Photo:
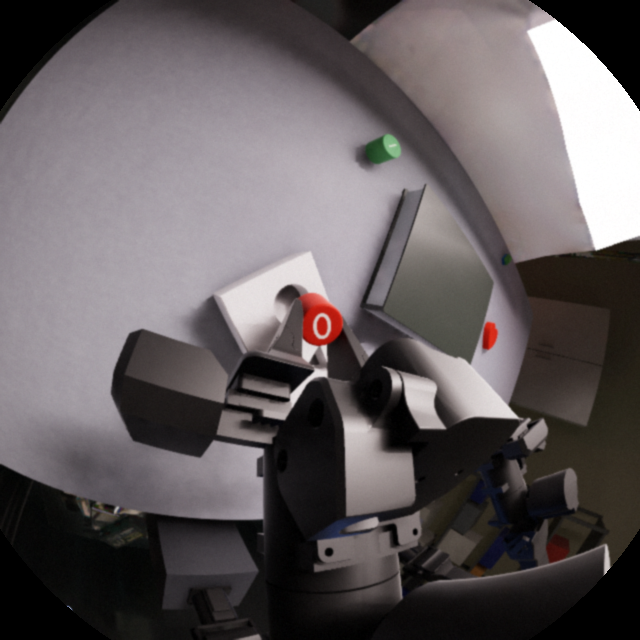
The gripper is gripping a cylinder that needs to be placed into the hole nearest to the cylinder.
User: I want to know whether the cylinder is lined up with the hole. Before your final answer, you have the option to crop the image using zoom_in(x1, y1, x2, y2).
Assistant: zoom_in(250, 260, 350, 360)
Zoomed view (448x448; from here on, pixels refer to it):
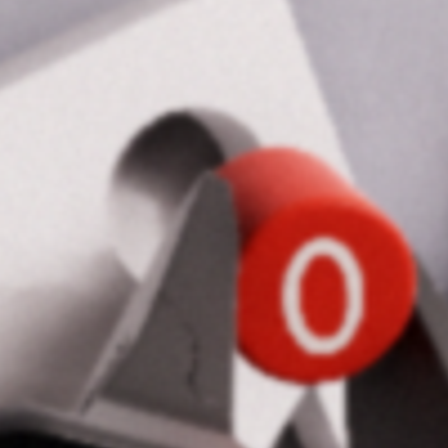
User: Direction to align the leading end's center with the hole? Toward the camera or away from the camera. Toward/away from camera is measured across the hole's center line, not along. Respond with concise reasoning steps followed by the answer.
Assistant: Leading end at (270, 230), hole at (194, 202)
Gap along the axis ≈ 13.8 mm
Pushed straight in, it lands at (229, 220)
Its miss has a component of 37.8 px away from the camera
Scale that way ≈ 5.22 px/mm
Offset = 37.8 / 5.22 = 7.2 mm
Answer: toward
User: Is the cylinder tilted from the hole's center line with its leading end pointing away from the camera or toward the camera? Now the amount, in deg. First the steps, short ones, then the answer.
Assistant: Leading end at (270, 230)
20 mm back along its center line: (306, 275)
If it were straight, that would be at (339, 247)
The difference has a component of 21.8 px toward the camera
At about 5.7 px/mm, that's 21.8 / 5.7 = 3.8 mm
Its back end leans asin(3.8 / 20) = 11° that way, so its leading end points away from the camera
Answer: away, 11°
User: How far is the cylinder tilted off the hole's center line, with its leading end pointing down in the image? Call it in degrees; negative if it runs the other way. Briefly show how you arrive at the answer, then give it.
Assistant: Leading end at (270, 230)
20 mm back along its center line: (306, 275)
If it were straight, that would be at (339, 247)
The difference has a component of 34.6 px down in the image
At about 6.89 px/mm, that's 34.6 / 6.89 = 5.0 mm
Its back end leans asin(5.0 / 20) = 14° that way, so its leading end points up in the image
Answer: -14
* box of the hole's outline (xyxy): [106, 107, 276, 296]
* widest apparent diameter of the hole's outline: 191 px
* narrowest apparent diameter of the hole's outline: 168 px
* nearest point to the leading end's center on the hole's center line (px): (233, 212)
